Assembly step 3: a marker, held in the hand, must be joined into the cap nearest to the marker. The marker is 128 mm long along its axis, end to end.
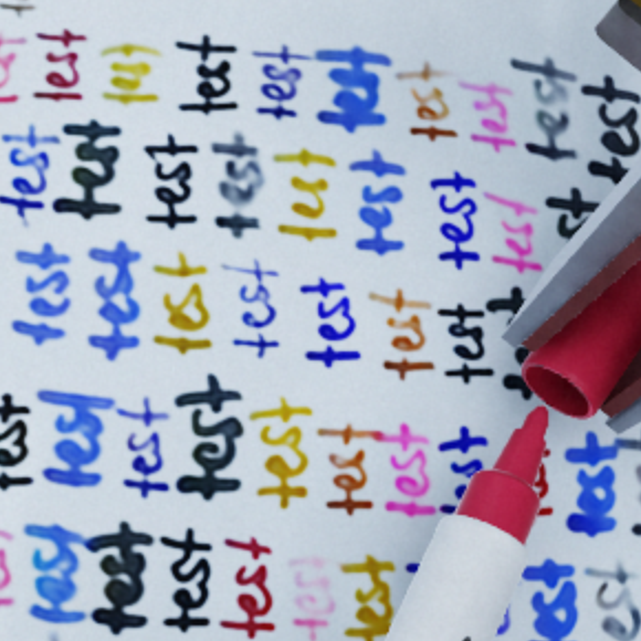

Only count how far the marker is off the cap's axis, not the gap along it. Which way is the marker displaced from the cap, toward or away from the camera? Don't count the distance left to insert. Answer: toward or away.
toward
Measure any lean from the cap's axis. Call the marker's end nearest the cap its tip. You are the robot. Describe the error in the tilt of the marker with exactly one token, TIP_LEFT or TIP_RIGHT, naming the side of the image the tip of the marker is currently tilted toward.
TIP_LEFT
